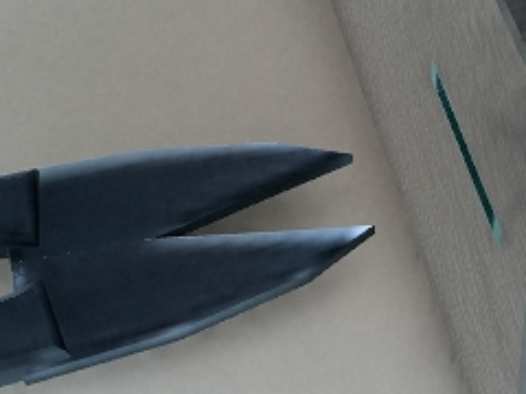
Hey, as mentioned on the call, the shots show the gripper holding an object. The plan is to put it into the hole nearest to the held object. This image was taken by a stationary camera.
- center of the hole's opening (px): (464, 149)
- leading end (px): (363, 193)
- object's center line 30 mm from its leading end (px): (77, 261)
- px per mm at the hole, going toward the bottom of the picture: 9.2
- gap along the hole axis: 10 mm
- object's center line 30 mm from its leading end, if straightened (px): (75, 255)
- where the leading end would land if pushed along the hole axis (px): (452, 174)

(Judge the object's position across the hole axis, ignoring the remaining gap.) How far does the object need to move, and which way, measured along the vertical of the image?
2 mm toward the top

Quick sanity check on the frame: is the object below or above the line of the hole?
Below

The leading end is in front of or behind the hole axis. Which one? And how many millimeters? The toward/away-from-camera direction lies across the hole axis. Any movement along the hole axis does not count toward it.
behind, 9 mm

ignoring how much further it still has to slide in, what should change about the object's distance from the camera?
make it closer

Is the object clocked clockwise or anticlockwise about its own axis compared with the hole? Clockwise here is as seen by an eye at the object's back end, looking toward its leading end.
clockwise

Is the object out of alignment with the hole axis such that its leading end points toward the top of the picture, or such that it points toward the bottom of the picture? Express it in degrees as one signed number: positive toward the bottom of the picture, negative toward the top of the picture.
-1.3

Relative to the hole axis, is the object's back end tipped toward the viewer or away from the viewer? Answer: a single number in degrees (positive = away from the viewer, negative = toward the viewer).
1.4
